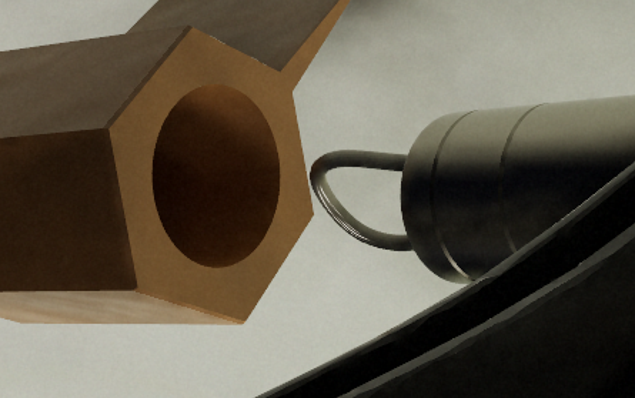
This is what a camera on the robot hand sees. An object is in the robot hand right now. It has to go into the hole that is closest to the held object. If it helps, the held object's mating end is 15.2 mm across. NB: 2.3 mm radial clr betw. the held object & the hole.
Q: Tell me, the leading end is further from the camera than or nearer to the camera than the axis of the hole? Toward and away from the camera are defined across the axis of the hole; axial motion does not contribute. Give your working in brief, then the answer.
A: Leading end at [324, 203], hole at [219, 175]
Gap along the axis ≈ 20.9 mm
Pushed straight in, it lands at [169, 211]
Its miss has a component of 50.7 px nearer to the camera
Scale that way ≈ 6.75 px/mm
Offset = 50.7 / 6.75 = 7.5 mm
Final answer: Nearer
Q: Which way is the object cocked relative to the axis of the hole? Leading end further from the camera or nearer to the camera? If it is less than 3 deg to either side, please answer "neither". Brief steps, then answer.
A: If it were straight, the object would be seen about 50° from end-on
It's seen about 43° from end-on
Its tail end leans 50 - 43 = 7° nearer to the camera, so its leading end points further from the camera
Final answer: Further
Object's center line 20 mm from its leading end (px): [481, 195]
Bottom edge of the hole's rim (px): [222, 267]
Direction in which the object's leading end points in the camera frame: [-0.76, 0.14, 0.63]
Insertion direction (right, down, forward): [-0.84, 0.12, 0.54]
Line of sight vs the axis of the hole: 46 deg
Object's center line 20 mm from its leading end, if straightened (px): [497, 195]
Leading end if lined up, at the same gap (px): [371, 164]
